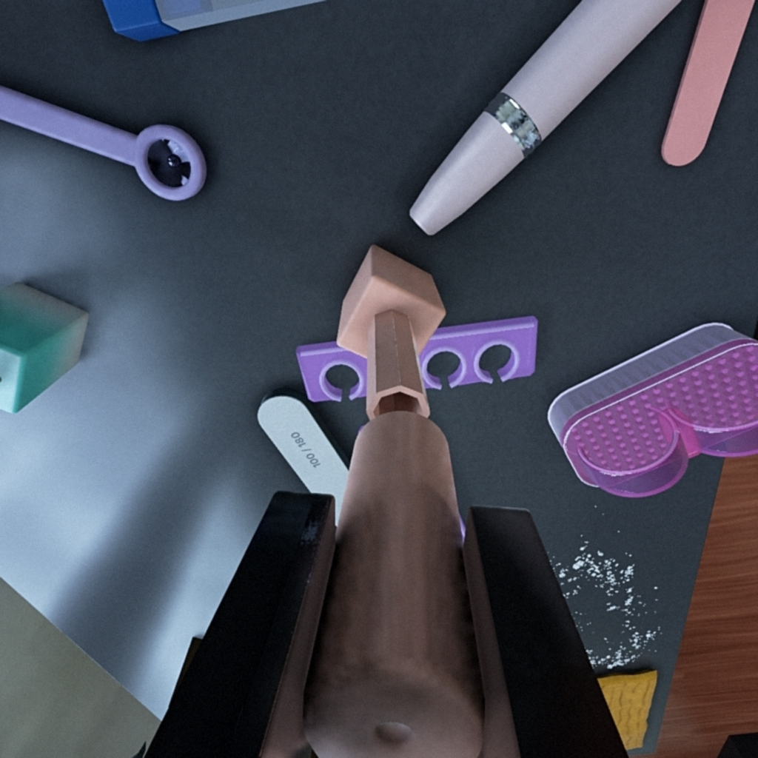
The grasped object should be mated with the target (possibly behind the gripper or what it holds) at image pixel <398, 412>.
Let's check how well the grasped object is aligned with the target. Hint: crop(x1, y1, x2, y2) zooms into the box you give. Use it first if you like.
crop(140, 328, 570, 758)
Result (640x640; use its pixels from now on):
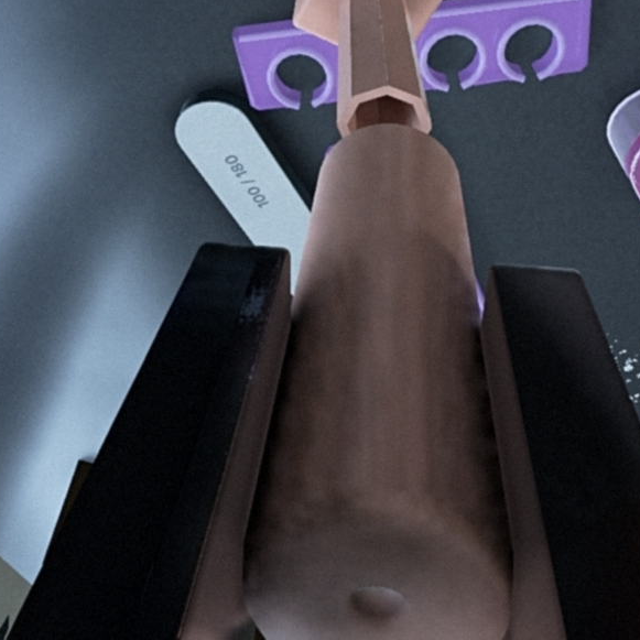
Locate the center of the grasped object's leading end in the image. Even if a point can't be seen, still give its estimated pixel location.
[388, 187]
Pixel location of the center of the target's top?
[384, 126]
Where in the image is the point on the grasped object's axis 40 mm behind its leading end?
[380, 489]
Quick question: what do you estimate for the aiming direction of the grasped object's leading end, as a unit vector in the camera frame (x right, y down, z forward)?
[0.06, -0.35, 0.93]
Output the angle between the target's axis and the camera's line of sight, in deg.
35°
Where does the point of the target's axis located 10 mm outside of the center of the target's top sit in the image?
[388, 169]
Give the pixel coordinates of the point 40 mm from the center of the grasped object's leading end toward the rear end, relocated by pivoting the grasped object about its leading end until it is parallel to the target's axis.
[421, 551]
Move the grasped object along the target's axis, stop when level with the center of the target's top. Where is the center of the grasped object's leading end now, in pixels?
[383, 126]
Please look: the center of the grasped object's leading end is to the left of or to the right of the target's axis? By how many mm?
0 mm
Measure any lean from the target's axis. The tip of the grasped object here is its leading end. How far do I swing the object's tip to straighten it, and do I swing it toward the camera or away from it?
11°, toward the camera
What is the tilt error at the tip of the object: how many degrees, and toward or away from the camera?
11° away from the camera
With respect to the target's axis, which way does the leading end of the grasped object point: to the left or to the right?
Right
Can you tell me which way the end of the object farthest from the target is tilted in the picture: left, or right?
Left
